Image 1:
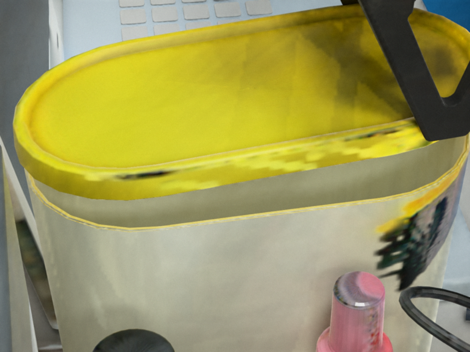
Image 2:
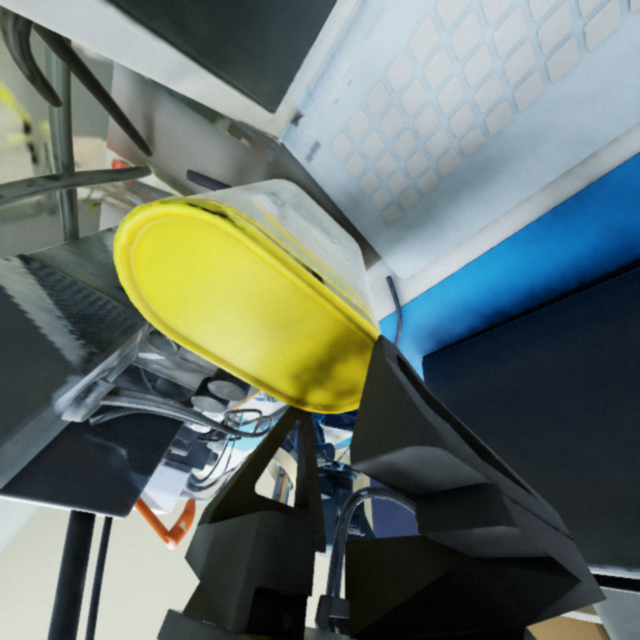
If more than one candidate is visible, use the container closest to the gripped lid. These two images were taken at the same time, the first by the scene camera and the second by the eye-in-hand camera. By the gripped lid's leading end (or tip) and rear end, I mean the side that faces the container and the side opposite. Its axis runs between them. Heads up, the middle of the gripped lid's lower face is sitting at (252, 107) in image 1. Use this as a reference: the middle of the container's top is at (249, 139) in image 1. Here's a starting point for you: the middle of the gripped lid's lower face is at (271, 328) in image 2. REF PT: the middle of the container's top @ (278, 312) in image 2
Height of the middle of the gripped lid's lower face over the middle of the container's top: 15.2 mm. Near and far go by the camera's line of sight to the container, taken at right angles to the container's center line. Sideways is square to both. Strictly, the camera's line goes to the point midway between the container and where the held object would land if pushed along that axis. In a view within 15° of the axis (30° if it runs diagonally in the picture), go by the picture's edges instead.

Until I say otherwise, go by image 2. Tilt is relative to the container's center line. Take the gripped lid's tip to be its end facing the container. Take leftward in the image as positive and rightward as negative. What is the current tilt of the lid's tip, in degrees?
-2°
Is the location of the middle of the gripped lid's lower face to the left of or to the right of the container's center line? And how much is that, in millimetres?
right, 0.4 mm
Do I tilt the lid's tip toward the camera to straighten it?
Yes.
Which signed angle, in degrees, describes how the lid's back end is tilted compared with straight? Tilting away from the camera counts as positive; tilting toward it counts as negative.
-5°
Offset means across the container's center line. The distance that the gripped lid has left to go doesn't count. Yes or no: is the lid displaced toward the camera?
No
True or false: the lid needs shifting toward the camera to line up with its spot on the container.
True
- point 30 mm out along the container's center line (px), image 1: (249, 71)
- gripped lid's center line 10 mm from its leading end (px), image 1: (249, 82)
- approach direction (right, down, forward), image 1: [0.01, 0.77, 0.64]
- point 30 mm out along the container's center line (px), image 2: (263, 345)
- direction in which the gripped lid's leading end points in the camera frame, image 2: [0.10, -0.56, 0.82]
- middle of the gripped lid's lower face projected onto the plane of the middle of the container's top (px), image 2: (278, 313)
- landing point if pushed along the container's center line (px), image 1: (252, 141)
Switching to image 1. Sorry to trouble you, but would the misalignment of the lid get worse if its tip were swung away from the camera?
No
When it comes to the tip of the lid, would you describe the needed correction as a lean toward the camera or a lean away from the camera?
Away
